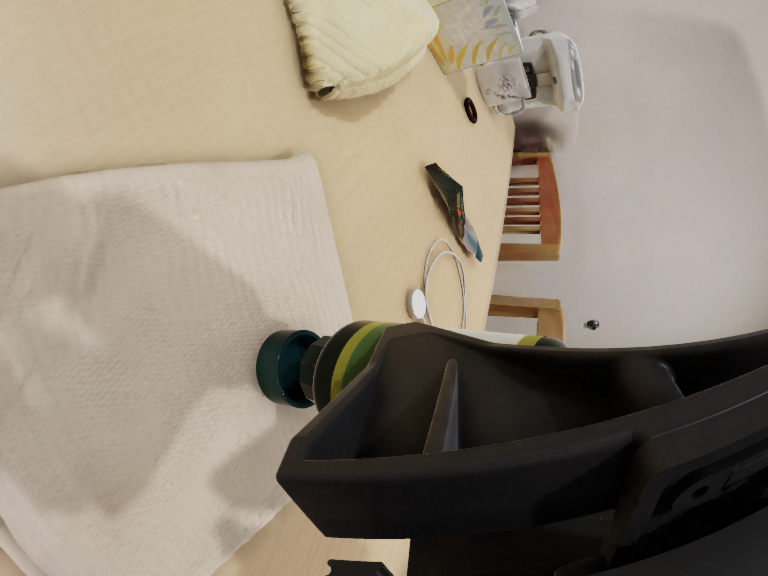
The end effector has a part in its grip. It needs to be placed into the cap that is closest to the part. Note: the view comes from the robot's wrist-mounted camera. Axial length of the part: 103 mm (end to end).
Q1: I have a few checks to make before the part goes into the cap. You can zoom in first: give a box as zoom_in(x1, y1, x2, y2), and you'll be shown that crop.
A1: zoom_in(250, 300, 390, 440)
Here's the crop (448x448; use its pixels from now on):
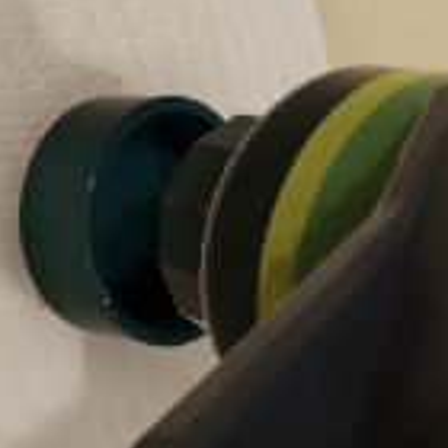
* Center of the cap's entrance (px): [178, 222]
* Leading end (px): [249, 226]
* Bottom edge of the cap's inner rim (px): [170, 335]
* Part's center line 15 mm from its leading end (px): [323, 245]
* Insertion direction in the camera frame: [-0.85, 0.07, 0.52]
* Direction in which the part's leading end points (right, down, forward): [-0.76, -0.02, 0.65]
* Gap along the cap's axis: 16.2 mm
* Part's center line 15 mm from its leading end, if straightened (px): [334, 232]
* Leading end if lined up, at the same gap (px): [259, 229]
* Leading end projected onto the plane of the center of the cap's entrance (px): [168, 219]

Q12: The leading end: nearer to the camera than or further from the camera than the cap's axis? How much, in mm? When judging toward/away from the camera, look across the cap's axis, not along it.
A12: Nearer, 2.2 mm

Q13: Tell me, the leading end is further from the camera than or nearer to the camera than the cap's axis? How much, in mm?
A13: Nearer, 2.2 mm

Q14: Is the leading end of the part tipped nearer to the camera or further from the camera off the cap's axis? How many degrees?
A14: Further, 7.6°

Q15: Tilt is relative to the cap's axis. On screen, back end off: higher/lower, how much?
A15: Lower, 7.1°

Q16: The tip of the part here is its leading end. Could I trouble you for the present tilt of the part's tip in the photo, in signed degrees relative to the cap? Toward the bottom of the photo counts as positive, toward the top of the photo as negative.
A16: -7.1°
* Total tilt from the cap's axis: 10.3°
